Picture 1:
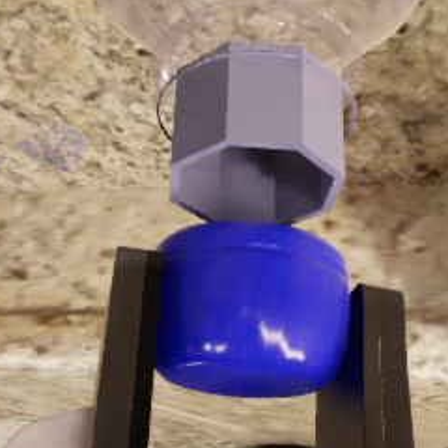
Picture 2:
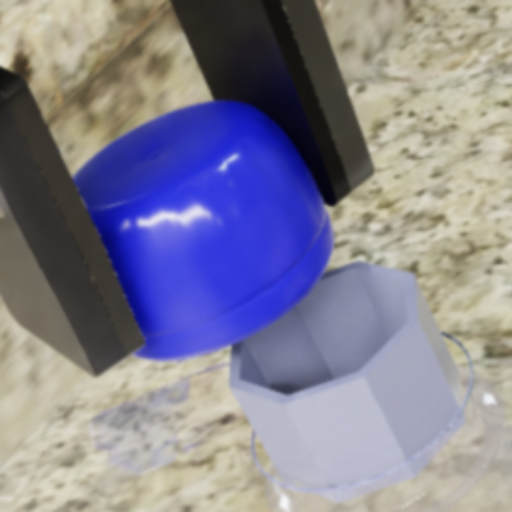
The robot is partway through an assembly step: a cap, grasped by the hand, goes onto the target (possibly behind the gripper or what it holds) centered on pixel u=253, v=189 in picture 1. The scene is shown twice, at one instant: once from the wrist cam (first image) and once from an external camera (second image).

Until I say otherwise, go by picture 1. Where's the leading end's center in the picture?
(249, 257)
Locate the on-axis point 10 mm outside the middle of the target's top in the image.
(252, 251)
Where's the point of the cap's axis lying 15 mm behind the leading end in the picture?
(244, 347)
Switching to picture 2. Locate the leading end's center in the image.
(227, 289)
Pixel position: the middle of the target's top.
(322, 328)
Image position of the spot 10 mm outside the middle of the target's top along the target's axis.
(290, 265)
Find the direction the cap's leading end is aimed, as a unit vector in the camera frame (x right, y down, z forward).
[0.37, 0.78, 0.51]
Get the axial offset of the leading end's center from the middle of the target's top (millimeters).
4.0
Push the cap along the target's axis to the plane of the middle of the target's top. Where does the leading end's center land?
(240, 313)
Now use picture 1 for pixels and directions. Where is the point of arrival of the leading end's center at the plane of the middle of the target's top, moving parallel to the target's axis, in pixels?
(250, 235)
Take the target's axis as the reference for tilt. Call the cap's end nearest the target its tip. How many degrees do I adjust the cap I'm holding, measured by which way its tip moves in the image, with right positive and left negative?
-2°
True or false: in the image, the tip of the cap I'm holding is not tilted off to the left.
True
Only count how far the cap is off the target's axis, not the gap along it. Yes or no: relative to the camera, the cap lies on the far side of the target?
Yes
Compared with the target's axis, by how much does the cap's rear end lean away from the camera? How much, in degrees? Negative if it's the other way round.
4
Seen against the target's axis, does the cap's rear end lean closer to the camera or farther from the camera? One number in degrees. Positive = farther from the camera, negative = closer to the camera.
4
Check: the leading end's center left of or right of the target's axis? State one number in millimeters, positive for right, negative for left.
-0.4
